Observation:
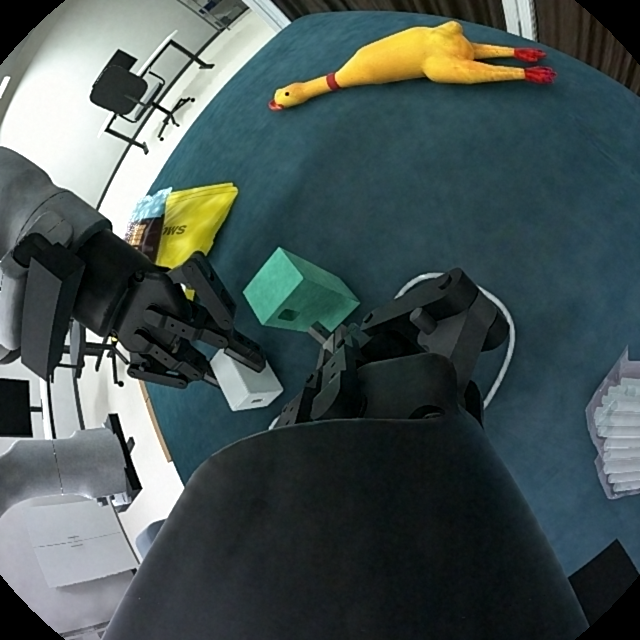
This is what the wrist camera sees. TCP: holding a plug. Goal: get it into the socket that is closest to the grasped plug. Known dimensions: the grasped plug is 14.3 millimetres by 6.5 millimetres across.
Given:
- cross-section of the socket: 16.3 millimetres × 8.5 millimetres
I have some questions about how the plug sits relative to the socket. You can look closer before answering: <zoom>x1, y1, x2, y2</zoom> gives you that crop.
<zoom>230, 280, 330, 380</zoom>
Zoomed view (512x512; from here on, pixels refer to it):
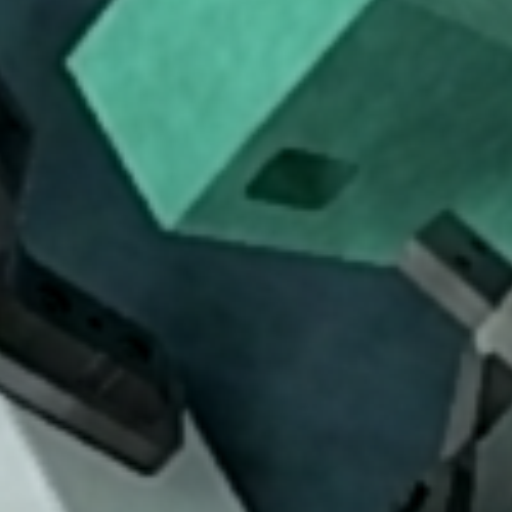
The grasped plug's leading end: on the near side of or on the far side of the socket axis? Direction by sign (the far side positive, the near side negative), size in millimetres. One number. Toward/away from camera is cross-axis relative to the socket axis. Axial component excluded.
-1
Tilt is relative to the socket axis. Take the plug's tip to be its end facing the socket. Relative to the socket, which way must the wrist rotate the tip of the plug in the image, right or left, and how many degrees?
Right, 14 degrees
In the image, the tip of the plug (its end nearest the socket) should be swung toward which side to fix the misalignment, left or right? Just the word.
right
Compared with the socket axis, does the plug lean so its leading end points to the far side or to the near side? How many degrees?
near side, 22°
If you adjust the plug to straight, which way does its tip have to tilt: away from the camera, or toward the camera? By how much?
Away from the camera, 22 degrees
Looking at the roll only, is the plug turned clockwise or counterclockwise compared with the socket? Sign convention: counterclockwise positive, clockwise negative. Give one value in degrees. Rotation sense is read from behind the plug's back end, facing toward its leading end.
6
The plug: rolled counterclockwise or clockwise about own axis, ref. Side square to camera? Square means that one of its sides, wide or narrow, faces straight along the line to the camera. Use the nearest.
counterclockwise
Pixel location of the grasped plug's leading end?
(419, 233)
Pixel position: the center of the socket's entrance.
(302, 180)
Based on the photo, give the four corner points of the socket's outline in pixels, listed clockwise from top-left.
(281, 144), (365, 165), (321, 213), (235, 196)
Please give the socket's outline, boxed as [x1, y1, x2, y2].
[235, 144, 365, 213]
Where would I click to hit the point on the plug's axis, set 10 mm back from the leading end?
(487, 292)
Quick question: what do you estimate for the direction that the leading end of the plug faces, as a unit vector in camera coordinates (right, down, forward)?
[-0.76, -0.65, 0.06]
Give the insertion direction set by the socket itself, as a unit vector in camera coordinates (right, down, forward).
[-0.54, -0.72, 0.44]
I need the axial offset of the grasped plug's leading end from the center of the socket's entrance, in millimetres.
15 mm
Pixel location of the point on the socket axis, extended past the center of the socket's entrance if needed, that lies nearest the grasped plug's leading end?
(366, 274)
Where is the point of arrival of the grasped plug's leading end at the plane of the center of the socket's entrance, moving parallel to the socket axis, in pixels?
(353, 141)
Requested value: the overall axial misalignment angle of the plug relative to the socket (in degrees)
26°
